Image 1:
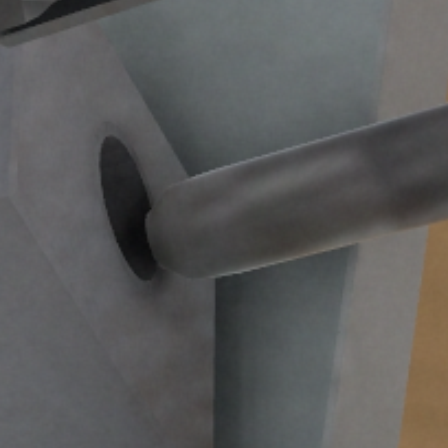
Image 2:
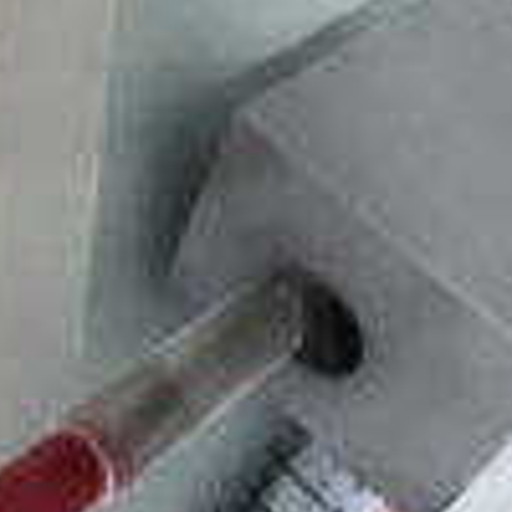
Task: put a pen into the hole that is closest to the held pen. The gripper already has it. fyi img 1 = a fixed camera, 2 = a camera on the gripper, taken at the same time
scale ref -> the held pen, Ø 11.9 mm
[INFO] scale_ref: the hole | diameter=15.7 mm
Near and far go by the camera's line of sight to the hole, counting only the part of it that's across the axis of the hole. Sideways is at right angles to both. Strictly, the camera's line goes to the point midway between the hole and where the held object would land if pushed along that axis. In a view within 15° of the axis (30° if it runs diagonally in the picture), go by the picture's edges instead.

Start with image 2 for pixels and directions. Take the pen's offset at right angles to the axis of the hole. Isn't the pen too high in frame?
Yes
